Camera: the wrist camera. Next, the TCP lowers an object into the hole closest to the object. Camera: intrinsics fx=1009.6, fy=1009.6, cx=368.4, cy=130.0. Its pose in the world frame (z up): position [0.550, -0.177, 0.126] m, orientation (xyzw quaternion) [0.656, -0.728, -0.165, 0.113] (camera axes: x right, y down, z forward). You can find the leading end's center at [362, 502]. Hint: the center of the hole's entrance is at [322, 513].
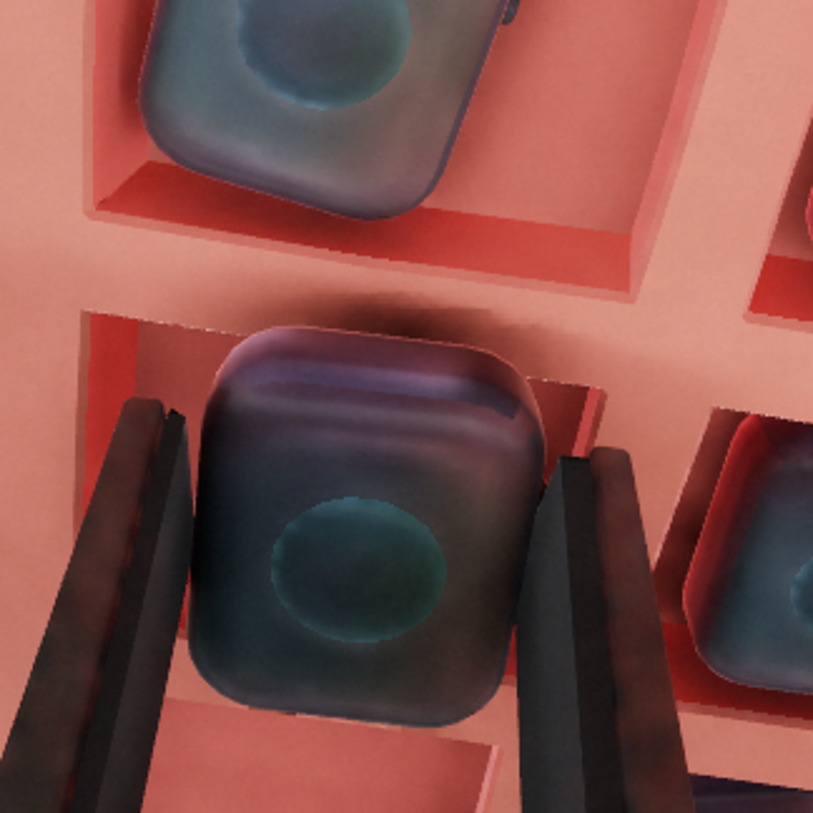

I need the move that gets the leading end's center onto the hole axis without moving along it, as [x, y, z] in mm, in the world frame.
[-11.7, 7.7, 0.0]
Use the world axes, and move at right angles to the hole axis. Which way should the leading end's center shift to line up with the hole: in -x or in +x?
-x
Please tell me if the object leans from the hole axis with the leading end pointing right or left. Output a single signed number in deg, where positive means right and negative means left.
0
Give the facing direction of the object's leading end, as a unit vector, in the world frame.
[-0.10, 0.03, -0.99]
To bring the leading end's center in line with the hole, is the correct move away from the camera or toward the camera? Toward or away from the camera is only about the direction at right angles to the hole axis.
Away
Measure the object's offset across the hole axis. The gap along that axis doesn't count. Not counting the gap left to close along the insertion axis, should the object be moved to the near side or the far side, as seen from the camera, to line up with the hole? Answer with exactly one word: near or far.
far
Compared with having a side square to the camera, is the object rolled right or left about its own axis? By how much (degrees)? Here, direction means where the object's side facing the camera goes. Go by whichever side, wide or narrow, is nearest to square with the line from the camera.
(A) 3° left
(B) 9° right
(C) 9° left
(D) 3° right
D
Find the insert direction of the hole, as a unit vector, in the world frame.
[0.00, 0.00, -1.00]
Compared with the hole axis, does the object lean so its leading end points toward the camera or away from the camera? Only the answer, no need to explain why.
Away
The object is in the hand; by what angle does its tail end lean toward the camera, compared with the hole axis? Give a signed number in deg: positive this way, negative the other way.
6
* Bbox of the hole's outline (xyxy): [75, 310, 609, 686]
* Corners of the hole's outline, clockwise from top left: [89, 310], [609, 391], [522, 686], [75, 618]
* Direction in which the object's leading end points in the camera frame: [0.04, -0.29, 0.95]
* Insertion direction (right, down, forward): [0.05, -0.39, 0.92]
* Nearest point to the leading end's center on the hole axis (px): [314, 575]
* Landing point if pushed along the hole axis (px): [367, 443]
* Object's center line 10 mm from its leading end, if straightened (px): [357, 565]
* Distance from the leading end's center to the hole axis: 14 mm
